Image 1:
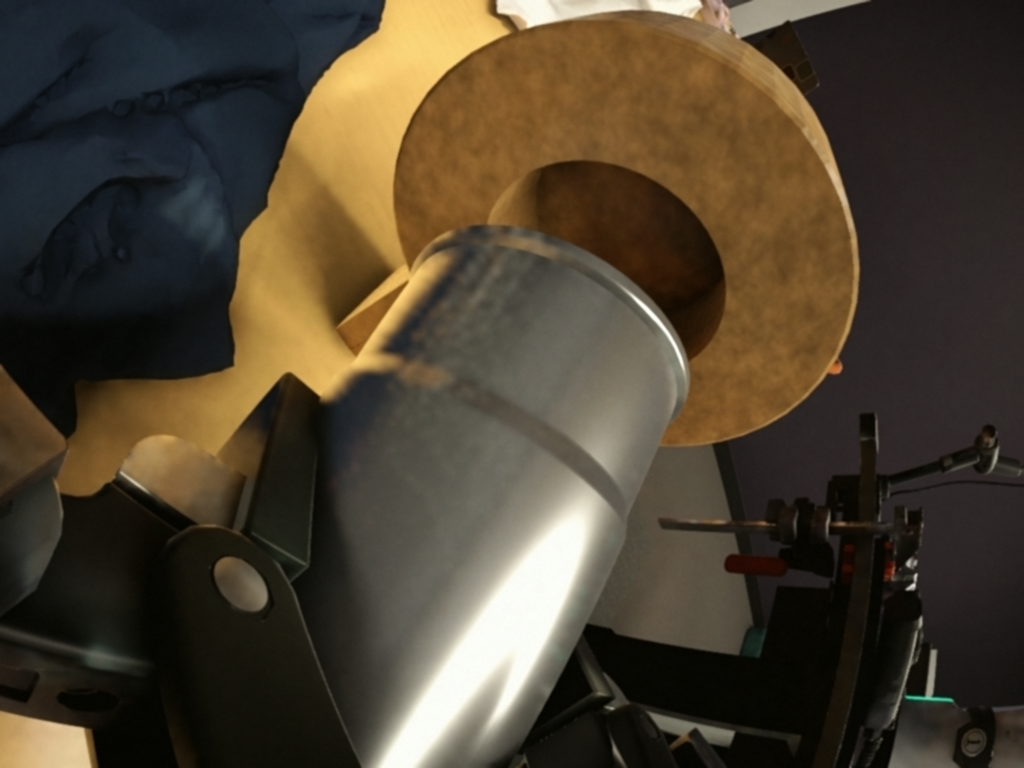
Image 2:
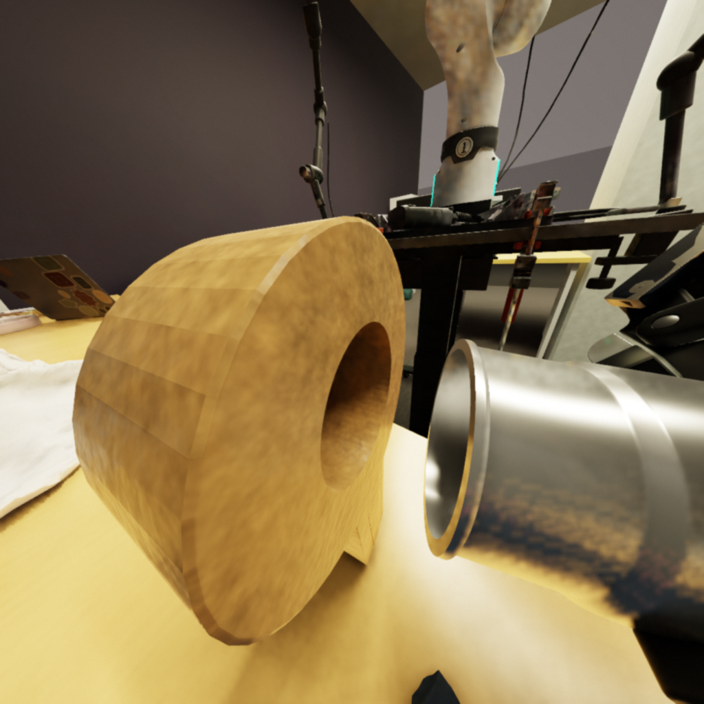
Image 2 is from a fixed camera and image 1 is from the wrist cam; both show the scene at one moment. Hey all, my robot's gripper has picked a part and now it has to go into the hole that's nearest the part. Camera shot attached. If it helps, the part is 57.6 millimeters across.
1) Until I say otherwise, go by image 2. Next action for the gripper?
Tilt the part's rear end 10° towards the camera, pivoting on its leading end. Shift the part 2.6 mm up in the image. Then push it straight in.
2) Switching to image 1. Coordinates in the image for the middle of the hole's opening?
(597, 281)
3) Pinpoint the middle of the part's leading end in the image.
(541, 347)
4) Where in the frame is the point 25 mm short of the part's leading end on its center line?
(479, 457)
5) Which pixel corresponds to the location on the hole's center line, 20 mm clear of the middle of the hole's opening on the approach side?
(564, 335)
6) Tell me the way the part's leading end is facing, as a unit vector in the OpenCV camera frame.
[0.45, -0.78, 0.44]
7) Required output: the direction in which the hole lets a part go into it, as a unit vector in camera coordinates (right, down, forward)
[0.45, -0.68, 0.58]
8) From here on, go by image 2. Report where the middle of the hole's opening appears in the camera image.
(367, 402)
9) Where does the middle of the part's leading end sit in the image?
(441, 431)
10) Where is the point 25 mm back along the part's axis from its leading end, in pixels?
(538, 457)
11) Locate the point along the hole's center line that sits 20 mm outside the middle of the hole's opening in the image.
(424, 417)
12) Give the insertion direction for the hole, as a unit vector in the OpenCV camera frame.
[-0.89, -0.15, 0.43]
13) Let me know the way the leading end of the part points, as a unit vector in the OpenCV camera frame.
[-0.95, -0.18, 0.27]
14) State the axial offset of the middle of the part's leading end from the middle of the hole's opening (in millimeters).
25.8
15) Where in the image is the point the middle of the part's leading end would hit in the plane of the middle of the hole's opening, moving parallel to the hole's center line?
(364, 409)
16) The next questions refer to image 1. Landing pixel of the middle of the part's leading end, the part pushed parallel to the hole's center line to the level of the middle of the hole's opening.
(587, 275)
